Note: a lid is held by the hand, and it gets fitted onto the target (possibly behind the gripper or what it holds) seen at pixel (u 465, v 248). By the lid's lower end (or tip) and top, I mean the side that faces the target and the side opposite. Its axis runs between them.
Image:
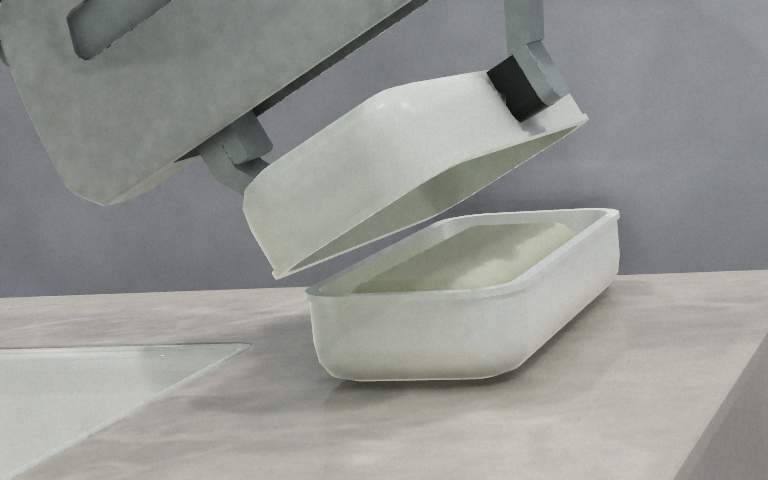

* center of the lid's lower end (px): (447, 191)
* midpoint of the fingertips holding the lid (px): (438, 180)
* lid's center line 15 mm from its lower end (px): (421, 149)
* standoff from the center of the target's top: 20.3 mm
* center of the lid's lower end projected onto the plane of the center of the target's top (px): (453, 258)
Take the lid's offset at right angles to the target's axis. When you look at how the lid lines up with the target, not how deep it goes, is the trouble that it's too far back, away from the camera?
No
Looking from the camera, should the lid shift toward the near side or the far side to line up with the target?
Far side
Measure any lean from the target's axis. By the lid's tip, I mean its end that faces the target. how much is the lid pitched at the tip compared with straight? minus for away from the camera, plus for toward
+11°
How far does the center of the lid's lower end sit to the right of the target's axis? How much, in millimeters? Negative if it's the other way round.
-3.9
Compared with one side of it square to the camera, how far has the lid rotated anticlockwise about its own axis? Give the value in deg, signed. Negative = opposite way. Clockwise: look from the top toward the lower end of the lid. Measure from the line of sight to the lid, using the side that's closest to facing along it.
-19
